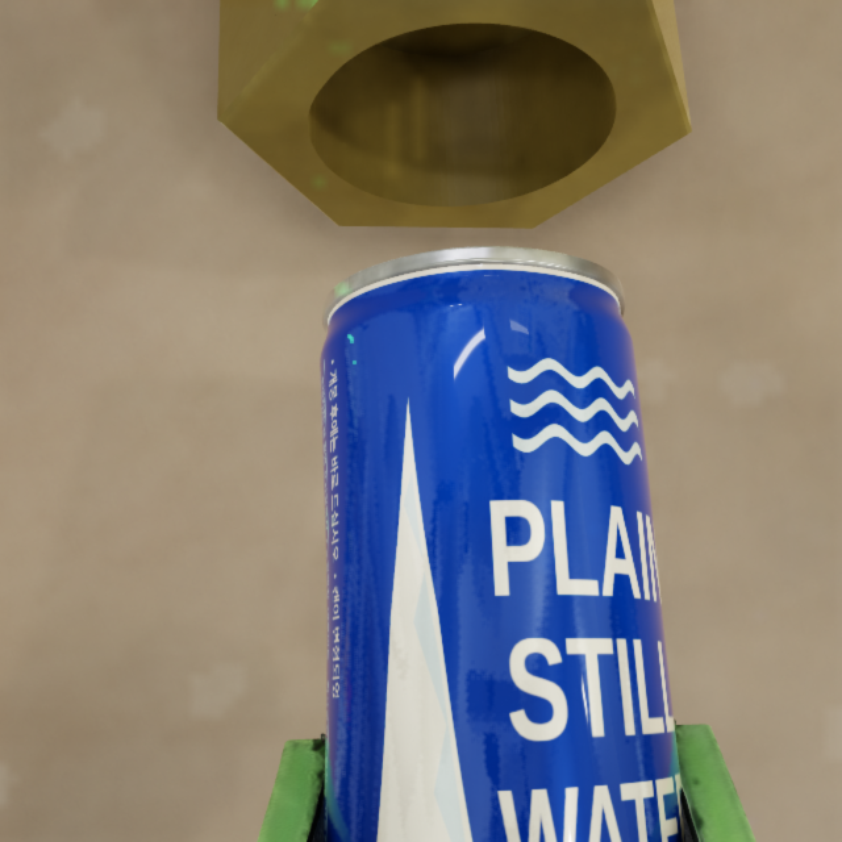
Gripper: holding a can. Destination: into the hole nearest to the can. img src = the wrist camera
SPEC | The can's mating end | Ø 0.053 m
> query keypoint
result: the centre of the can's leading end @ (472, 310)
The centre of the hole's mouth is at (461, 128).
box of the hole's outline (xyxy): [307, 23, 616, 206]
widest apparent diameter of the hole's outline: 309 px
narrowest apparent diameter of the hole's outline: 181 px
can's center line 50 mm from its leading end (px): (487, 603)
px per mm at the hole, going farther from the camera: 3.2
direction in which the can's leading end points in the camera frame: [-0.03, -0.96, 0.29]
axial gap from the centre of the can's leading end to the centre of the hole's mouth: 33.5 mm
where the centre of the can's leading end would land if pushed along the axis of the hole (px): (461, 140)
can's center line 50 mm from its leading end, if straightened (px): (490, 604)
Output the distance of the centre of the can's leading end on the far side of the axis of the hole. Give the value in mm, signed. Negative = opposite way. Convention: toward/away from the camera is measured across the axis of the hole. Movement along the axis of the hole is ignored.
3.8
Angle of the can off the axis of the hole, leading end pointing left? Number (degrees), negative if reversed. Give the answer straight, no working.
0
